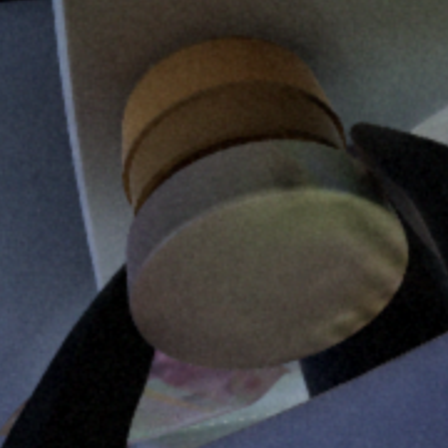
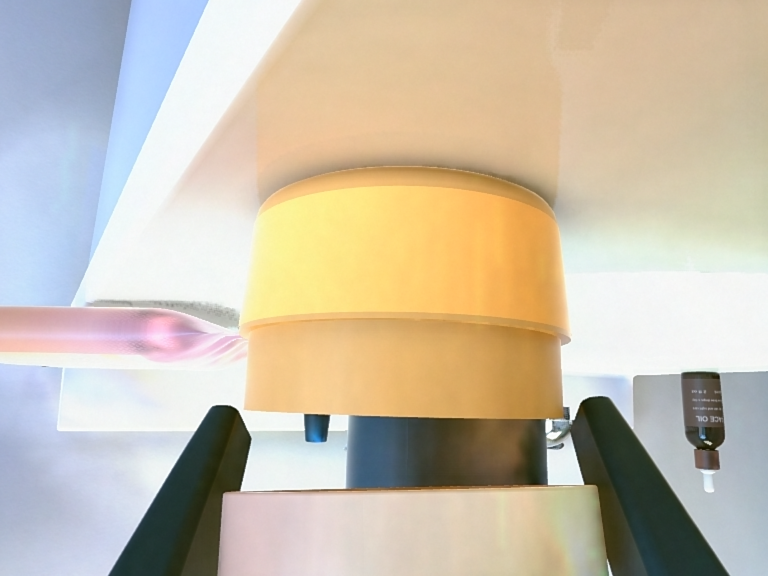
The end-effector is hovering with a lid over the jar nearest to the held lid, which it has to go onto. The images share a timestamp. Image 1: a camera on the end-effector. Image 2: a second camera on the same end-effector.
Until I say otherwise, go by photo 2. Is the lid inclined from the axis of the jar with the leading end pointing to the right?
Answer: No

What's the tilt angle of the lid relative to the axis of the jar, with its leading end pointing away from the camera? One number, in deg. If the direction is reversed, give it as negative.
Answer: 8

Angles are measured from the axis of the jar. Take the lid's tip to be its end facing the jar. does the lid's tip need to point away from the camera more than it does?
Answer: no

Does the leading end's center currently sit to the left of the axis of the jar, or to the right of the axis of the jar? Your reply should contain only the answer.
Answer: Right

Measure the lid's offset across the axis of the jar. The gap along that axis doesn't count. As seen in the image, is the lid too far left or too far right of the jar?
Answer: Too far right

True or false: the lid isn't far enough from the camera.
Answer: True
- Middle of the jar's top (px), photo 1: (247, 210)
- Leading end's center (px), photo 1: (260, 246)
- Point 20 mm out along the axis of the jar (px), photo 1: (263, 268)
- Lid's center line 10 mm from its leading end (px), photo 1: (268, 274)
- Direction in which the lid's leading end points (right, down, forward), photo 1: [-0.25, -0.68, 0.69]
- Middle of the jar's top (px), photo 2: (401, 413)
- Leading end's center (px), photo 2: (408, 488)
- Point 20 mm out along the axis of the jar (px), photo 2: (399, 513)
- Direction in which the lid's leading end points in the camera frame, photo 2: [-0.02, -0.95, 0.33]
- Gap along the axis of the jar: 14.8 mm
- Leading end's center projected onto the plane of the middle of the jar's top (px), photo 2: (409, 413)
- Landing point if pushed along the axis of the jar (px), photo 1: (248, 204)

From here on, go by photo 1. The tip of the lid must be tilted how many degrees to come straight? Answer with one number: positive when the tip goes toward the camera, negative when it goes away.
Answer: +8°

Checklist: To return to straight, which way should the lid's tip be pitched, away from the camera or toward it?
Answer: The tip should be pitched 8° toward the camera.
